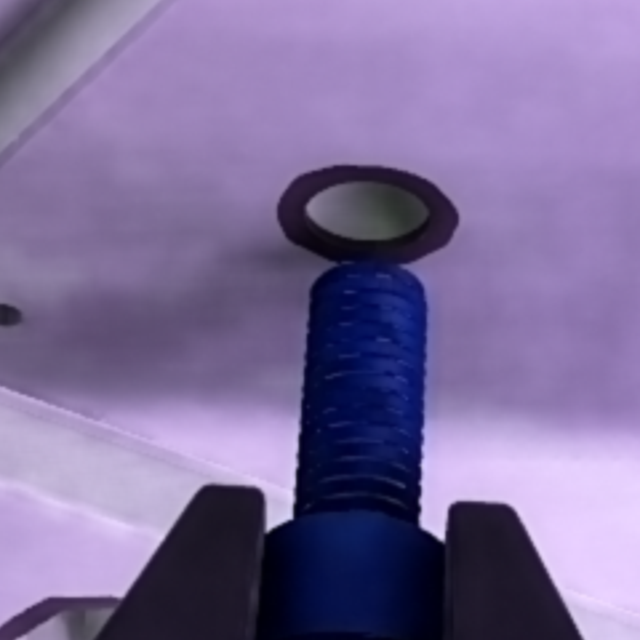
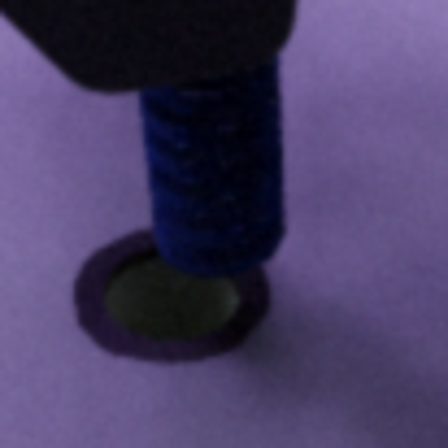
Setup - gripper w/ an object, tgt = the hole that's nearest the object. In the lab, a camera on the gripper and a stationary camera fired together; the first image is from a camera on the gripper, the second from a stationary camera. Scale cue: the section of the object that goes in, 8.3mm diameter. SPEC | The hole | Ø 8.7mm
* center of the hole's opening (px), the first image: [367, 217]
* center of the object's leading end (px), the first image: [369, 295]
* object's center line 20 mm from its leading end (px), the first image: [354, 557]
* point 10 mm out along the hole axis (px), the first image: [361, 343]
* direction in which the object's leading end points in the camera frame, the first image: [0.06, -0.71, 0.70]
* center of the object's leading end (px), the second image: [220, 235]
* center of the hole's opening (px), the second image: [171, 292]
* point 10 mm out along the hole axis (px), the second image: [169, 172]
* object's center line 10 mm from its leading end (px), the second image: [211, 109]
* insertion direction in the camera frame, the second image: [-0.10, 0.62, 0.78]
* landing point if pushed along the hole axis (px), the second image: [219, 285]
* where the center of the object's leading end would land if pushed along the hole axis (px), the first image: [371, 242]
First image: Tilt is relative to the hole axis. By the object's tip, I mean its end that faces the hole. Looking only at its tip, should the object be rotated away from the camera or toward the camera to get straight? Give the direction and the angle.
Toward the camera, 4°
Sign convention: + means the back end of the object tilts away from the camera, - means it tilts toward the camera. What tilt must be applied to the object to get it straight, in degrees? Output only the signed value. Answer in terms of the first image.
+4
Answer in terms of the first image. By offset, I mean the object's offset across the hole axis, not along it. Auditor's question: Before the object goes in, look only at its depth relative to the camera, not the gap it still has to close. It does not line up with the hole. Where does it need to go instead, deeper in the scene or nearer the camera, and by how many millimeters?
Nearer the camera, 3.2 mm
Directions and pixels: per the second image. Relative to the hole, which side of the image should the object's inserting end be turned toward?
Left
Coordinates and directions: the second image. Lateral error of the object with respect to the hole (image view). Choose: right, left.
Right
